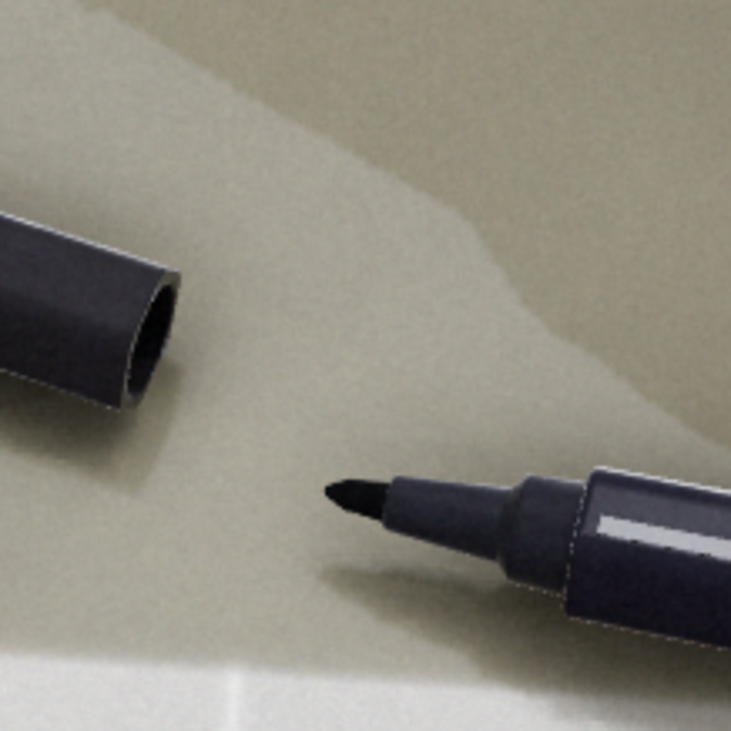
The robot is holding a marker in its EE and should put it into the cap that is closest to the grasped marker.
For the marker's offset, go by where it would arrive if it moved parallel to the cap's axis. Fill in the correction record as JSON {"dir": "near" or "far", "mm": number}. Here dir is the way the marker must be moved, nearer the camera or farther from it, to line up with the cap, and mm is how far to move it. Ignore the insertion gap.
{"dir": "far", "mm": 4}
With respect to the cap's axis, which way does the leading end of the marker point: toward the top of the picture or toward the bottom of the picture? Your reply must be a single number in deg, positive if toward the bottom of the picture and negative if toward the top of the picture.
8
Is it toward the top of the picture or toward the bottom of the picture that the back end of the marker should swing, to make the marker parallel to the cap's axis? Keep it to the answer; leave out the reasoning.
Down
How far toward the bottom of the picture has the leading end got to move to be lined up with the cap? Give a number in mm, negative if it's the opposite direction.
-6
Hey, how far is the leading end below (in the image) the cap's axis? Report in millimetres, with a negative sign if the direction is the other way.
6
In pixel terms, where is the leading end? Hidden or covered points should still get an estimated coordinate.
[323, 489]
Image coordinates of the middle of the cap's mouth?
[150, 340]
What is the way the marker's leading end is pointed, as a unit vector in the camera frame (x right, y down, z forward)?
[-0.96, -0.19, 0.22]
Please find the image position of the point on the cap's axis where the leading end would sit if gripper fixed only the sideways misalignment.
[358, 409]
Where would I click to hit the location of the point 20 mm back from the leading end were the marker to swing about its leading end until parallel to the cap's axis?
[606, 586]
